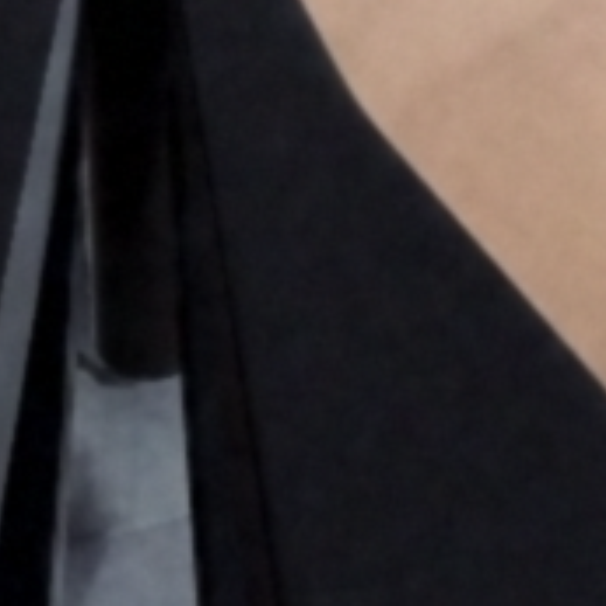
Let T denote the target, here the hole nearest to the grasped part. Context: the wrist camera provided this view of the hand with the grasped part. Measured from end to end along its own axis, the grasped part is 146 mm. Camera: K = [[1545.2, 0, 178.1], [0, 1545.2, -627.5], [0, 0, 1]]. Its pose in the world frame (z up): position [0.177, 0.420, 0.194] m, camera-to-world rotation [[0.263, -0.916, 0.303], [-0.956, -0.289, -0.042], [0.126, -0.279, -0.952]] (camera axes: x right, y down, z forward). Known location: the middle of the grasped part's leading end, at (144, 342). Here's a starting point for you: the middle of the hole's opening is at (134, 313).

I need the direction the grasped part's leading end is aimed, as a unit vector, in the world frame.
[-0.85, -0.31, -0.43]

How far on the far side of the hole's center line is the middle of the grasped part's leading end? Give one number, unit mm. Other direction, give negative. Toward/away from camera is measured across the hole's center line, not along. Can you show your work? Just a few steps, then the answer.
Leading end at (144, 342), hole at (134, 313)
Gap along the axis ≈ 2.0 mm
Pushed straight in, it lands at (139, 363)
Its miss has a component of 46.9 px towards the camera
Scale that way ≈ 10.89 px/mm
Offset = 46.9 / 10.89 = 4.3 mm
Final answer: -4.3

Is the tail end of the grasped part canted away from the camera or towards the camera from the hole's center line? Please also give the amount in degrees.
3° away

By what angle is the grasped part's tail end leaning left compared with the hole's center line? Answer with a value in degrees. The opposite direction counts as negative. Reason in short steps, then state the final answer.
Leading end at (144, 342)
20 mm back along its center line: (136, 101)
If it were straight, that would be at (195, 122)
The difference has a component of 62.8 px left
At about 13.84 px/mm, that's 62.8 / 13.84 = 4.5 mm
Its tail end leans asin(4.5 / 20) = 13° that way, so its leading end points right
Final answer: 13

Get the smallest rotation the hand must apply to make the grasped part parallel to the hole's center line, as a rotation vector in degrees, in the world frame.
[7, -5, -10]

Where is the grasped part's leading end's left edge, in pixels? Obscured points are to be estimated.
(93, 337)

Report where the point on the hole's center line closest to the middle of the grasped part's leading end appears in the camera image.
(139, 292)
